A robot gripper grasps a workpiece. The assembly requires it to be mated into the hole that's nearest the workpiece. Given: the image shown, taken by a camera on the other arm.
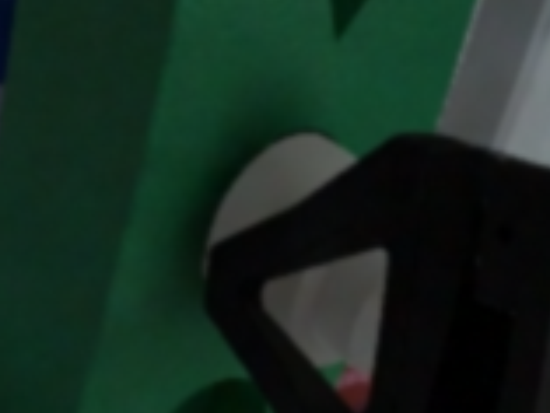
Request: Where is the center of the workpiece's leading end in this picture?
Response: (280, 231)

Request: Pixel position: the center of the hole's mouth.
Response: (281, 224)

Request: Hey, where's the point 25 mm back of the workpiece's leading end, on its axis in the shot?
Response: (364, 295)

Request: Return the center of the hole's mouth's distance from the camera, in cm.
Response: 26.6 cm

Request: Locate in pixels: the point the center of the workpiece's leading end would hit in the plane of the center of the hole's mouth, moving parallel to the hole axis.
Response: (259, 215)

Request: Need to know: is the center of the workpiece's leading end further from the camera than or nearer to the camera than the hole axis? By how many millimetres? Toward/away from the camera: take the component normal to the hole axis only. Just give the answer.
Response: nearer, 9 mm

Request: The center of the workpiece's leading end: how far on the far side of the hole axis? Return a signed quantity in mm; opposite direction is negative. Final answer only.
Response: -9

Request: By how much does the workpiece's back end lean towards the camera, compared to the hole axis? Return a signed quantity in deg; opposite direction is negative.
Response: 1
